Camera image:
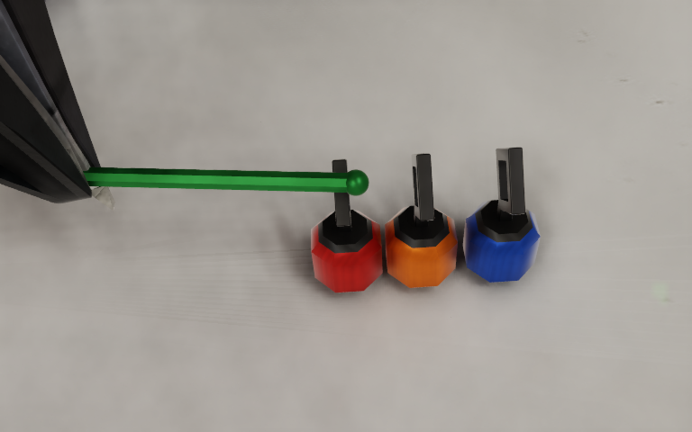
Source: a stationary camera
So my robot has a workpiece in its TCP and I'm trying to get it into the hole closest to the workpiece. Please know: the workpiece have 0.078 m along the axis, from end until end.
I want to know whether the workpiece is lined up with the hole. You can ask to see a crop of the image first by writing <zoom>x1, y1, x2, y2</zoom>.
<zoom>250, 20, 520, 290</zoom>
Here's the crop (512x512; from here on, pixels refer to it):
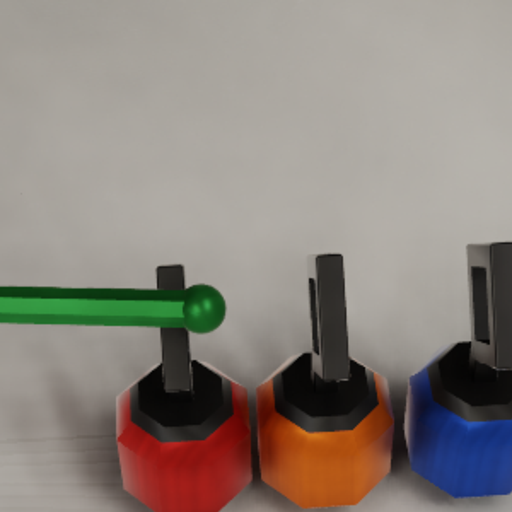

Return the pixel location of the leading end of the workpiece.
[226, 309]

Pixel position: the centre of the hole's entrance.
[314, 316]

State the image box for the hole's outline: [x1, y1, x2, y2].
[309, 278, 320, 356]

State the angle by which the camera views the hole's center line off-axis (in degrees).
85°

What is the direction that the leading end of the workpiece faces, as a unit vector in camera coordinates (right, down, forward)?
[0.99, 0.03, -0.11]

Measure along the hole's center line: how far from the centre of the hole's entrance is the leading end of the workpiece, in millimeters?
10 mm

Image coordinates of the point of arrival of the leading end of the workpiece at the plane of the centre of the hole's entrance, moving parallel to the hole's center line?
[319, 303]

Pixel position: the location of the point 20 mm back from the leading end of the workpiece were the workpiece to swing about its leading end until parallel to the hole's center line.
[39, 322]

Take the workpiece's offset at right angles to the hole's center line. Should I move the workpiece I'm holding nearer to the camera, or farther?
I should move it farther.

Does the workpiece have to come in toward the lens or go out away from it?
out

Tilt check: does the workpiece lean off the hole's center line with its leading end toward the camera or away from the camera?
toward

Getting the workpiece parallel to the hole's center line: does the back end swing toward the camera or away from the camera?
toward

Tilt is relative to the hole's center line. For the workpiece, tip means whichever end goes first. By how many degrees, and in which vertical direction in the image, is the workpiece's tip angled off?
5° down

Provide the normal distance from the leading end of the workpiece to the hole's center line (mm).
8 mm
